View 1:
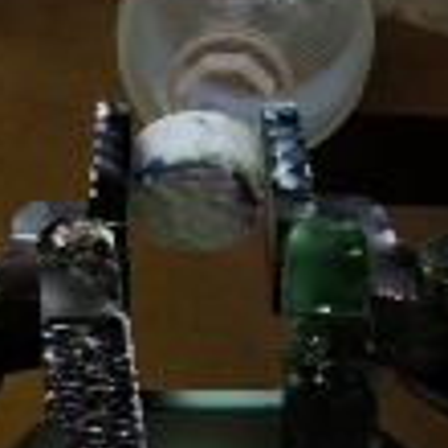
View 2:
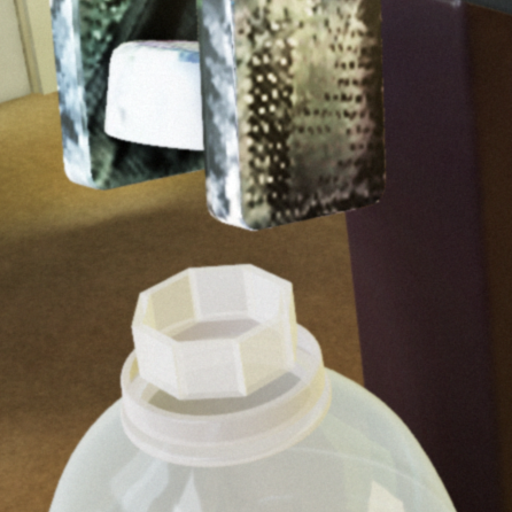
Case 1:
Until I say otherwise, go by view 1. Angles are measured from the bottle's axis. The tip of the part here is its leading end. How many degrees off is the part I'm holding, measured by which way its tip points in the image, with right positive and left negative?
-11.7°
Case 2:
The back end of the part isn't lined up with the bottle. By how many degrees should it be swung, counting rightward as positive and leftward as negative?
-11.7°
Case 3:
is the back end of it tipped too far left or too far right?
right
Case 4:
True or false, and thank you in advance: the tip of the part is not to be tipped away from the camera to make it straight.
False
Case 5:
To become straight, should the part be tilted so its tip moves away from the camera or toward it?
It should be tilted so its tip moves away from the camera.
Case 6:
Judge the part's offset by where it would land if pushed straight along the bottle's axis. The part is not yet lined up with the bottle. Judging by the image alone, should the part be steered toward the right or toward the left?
Toward the right
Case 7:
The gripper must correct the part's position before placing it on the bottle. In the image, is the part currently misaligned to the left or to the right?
To the left
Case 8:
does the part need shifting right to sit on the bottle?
yes
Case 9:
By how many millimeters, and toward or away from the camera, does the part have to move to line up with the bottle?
3 mm toward the camera.
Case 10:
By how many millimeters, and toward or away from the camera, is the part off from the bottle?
3 mm away from the camera.
